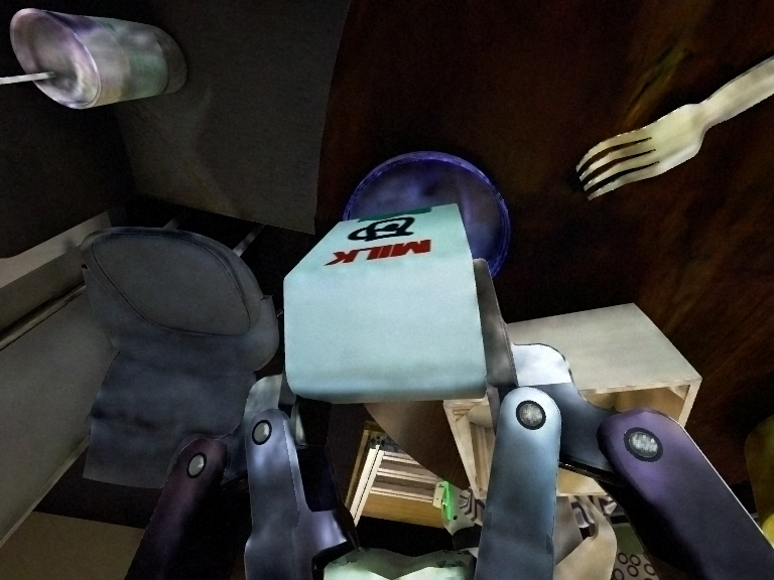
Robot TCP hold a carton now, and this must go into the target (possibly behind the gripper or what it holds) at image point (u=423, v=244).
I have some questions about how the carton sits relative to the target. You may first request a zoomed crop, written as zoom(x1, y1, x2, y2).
zoom(200, 40, 650, 490)
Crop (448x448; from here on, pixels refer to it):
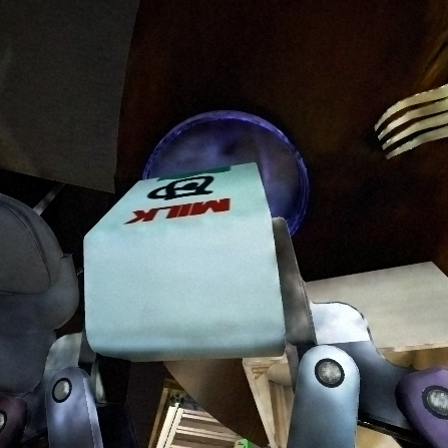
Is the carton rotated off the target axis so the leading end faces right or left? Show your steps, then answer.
Leading end at [205, 224]
50 mm back along its center line: [194, 290]
If it were straight, that would be at [201, 304]
The difference has a component of 6.1 px left
At about 3.13 px/mm, that's 6.1 / 3.13 = 1.9 mm
Its rear end leans asin(1.9 / 50) = 2° that way, so its leading end points right
Answer: right
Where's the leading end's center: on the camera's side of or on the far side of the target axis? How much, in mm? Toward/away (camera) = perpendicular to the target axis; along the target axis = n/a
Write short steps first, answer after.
Leading end at [205, 224], target at [222, 202]
Gap along the axis ≈ 39.5 mm
Pushed straight in, it lands at [208, 188]
Its miss has a component of 14.8 px towards the camera
Scale that way ≈ 1.62 px/mm
Offset = 14.8 / 1.62 = 9.1 mm
Answer: camera's side, 9.1 mm
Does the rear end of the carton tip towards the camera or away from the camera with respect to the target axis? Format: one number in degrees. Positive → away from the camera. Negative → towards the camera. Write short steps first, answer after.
If it were straight, the carton would be seen about 31° from end-on
It's seen about 25° from end-on
Its rear end leans 31 - 25 = 6° towards the camera, so its leading end points away from the camera
Answer: -6
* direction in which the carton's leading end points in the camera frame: [0.12, -0.48, 0.87]
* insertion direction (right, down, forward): [0.08, -0.58, 0.81]
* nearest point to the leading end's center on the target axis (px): [223, 241]
